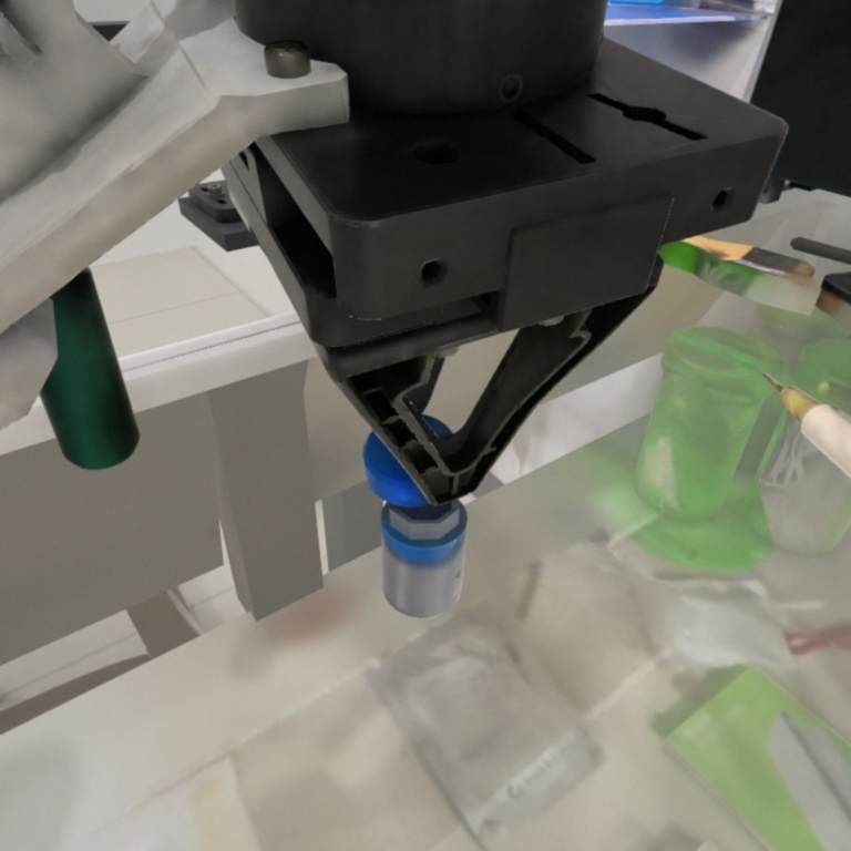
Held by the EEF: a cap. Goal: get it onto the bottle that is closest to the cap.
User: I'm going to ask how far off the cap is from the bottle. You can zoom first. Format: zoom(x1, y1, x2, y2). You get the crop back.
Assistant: zoom(340, 390, 510, 560)
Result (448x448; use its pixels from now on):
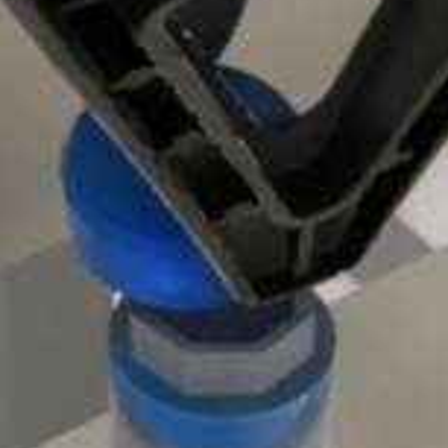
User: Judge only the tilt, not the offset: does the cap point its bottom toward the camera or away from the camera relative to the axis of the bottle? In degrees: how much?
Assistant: 11° away
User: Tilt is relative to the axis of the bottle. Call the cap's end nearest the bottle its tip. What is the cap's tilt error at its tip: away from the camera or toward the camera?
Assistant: The tip is off by 11° away from the camera.
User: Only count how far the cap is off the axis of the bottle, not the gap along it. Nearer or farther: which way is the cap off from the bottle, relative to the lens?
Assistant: Farther
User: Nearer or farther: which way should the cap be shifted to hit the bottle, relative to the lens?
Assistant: Nearer
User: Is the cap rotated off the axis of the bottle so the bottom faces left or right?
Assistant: right
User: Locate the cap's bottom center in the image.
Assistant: (190, 208)
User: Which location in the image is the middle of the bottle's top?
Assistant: (221, 286)
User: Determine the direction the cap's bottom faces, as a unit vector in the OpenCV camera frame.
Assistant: [0.03, 0.67, 0.74]
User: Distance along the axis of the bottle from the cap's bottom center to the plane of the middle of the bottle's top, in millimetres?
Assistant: 8.1 mm
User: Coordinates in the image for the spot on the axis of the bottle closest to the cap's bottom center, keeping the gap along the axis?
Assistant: (223, 228)
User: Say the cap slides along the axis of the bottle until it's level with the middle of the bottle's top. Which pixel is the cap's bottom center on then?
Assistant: (189, 265)
